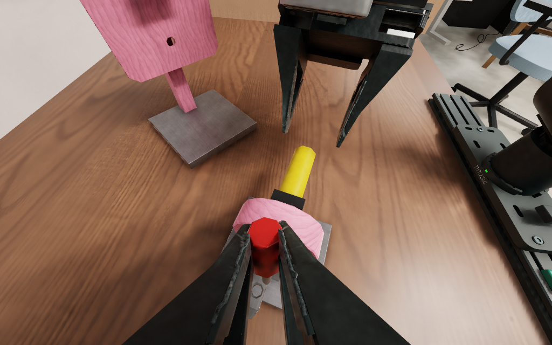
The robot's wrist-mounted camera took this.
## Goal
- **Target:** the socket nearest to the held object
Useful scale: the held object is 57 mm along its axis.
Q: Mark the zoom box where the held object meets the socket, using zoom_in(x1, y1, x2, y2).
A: zoom_in(220, 240, 320, 340)
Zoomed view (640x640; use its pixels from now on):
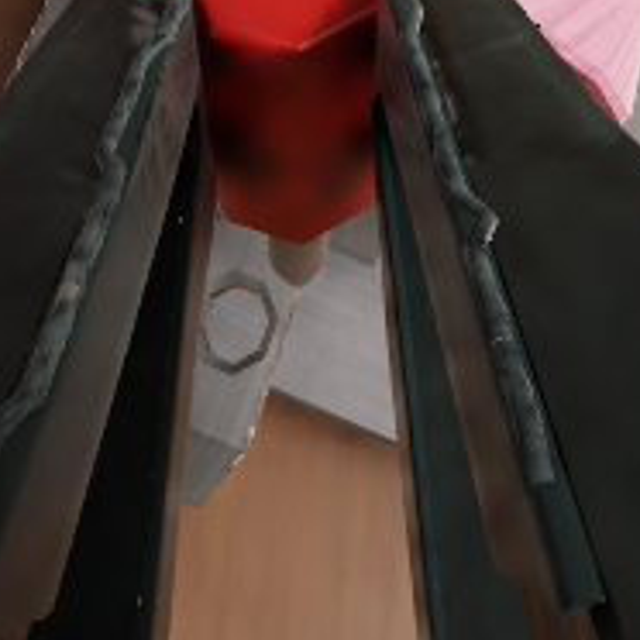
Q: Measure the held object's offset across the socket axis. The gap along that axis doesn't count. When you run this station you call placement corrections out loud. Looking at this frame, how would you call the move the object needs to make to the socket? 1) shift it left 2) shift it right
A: 1
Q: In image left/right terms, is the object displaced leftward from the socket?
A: No
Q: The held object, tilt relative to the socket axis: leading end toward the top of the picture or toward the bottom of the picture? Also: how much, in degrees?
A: 16° down
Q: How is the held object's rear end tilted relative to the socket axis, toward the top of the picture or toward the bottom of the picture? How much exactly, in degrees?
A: 16° up
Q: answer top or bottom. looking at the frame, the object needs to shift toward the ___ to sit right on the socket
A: bottom
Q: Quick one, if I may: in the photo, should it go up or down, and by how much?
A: Down, 3 mm
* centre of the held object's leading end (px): (298, 274)
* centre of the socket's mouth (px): (232, 321)
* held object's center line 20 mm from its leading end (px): (296, 184)
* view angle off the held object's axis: 20°
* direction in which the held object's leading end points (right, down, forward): [-0.02, 0.76, 0.65]
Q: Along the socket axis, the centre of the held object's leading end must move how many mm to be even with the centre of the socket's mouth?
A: Unclear from nearly end-on: probably 2 to 19 mm. A look from the side would settle it.
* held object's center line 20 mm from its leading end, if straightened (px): (296, 255)
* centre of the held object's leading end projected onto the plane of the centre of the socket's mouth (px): (299, 286)
